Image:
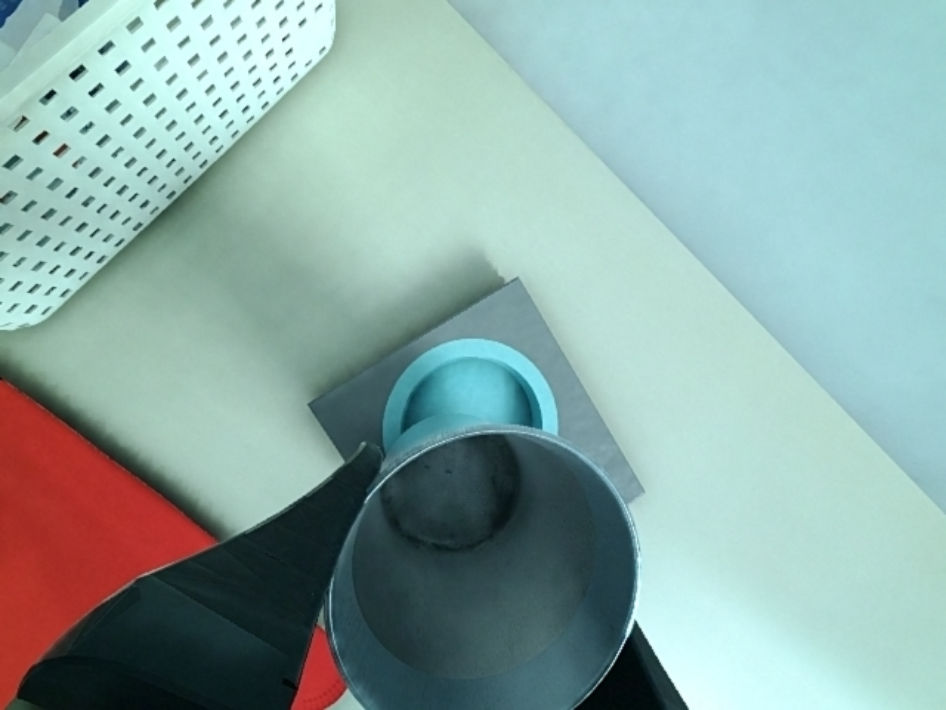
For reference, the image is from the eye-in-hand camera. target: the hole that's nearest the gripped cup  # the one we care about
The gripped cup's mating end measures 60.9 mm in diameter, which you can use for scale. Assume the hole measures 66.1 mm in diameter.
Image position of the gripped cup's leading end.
[451, 482]
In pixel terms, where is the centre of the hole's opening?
[474, 428]
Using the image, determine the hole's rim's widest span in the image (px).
147 px
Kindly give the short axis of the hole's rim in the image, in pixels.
140 px
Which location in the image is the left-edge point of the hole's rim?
[400, 430]
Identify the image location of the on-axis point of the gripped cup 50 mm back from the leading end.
[472, 534]
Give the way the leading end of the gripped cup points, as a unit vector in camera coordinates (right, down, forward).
[-0.18, -0.02, 0.98]
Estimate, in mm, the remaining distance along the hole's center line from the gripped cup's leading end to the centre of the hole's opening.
Can't tell exactly from nearly end-on: probably 4 to 24 mm. A side view would help.
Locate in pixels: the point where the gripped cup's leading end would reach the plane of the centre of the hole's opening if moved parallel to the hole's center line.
[447, 476]
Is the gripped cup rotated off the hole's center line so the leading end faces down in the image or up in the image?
Up
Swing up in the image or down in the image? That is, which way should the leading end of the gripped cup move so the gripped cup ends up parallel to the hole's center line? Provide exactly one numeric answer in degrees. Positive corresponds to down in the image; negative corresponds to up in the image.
3
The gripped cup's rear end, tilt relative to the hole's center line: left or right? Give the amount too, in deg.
Left, 1°
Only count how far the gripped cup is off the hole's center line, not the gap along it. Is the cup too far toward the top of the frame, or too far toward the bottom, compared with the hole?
Too far toward the bottom
